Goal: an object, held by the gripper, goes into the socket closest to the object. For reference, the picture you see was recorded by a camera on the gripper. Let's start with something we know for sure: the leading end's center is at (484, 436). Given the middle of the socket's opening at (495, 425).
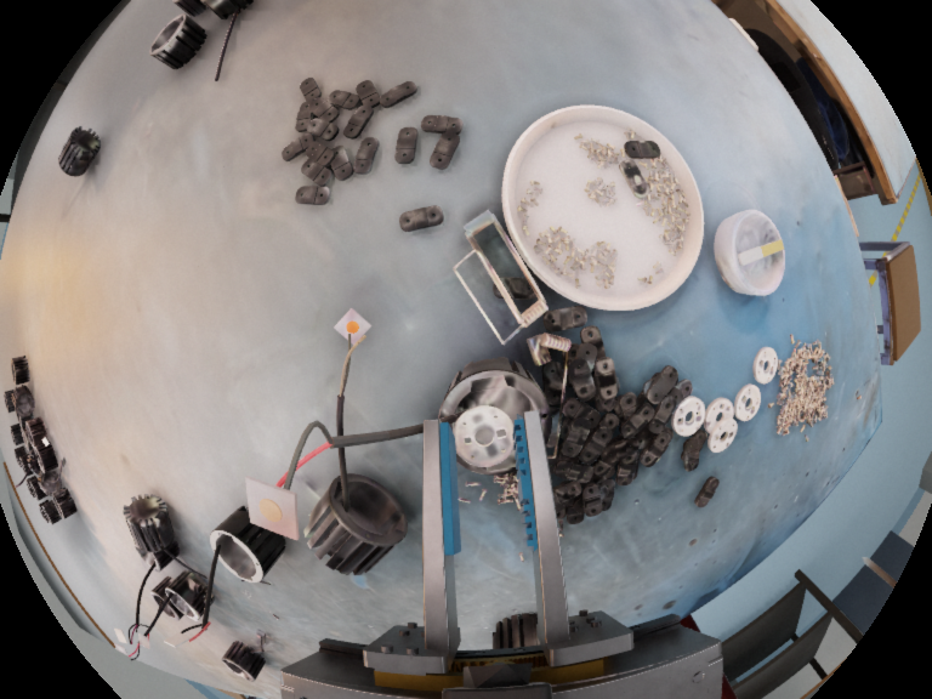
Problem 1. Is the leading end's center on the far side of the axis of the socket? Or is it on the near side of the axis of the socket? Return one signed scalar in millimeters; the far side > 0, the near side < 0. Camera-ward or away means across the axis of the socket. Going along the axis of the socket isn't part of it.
0.3
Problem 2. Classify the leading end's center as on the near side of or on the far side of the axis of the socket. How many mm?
0.3 mm to the far side
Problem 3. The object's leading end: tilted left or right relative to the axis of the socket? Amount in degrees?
1 deg left
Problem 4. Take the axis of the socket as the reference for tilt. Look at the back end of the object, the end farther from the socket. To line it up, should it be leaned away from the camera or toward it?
Away
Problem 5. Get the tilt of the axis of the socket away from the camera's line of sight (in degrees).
21
